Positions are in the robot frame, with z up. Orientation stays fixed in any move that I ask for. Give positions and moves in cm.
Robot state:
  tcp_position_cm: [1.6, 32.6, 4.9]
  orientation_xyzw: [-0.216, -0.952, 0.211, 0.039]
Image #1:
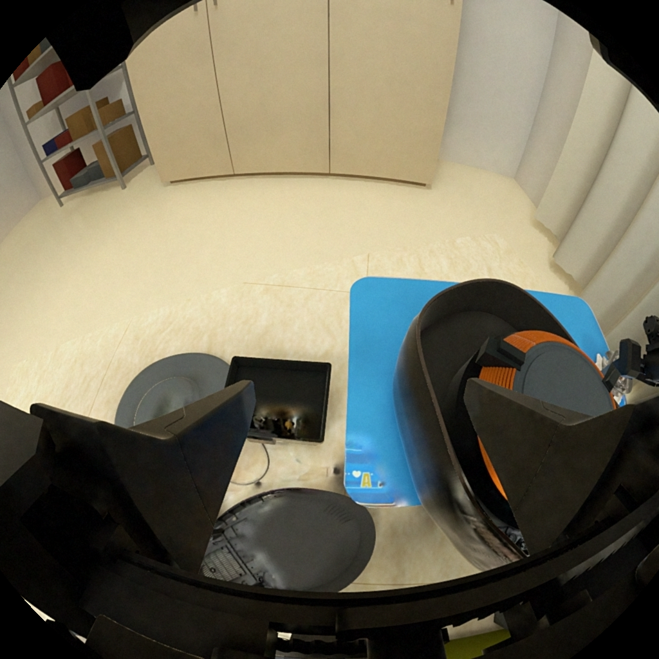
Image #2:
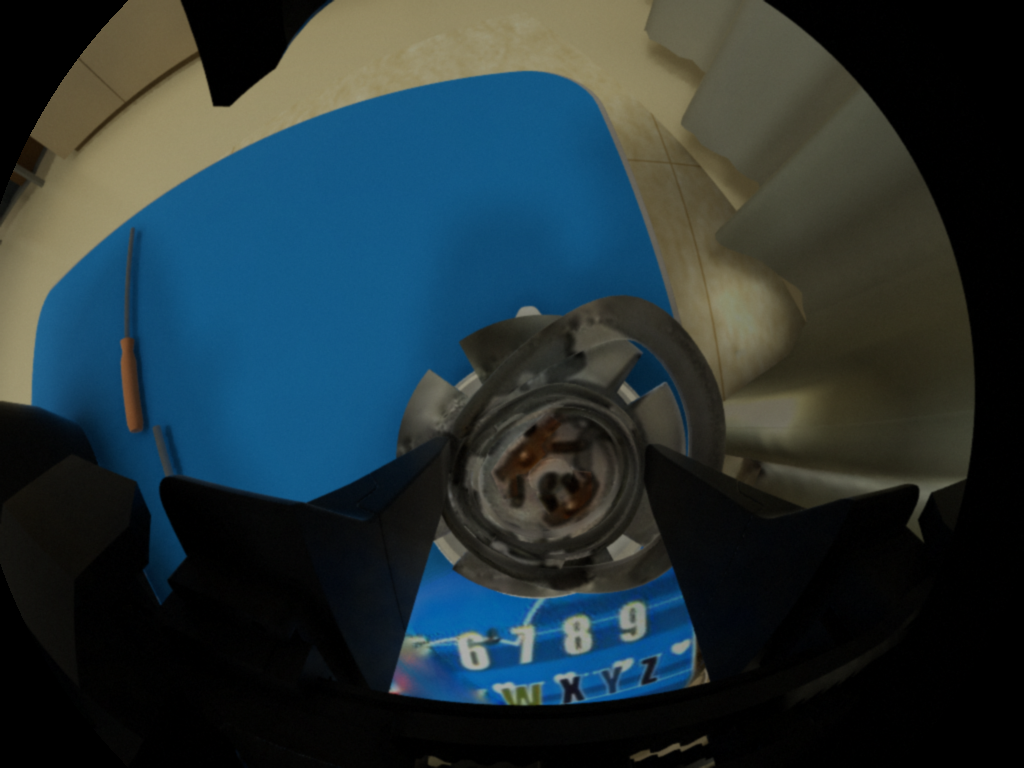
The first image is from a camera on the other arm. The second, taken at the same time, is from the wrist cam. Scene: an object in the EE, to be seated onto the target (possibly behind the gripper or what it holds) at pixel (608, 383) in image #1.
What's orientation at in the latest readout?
[-0.216, -0.952, 0.211, 0.039]
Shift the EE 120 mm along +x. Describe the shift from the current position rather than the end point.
[12.0, 0.0, 0.0]
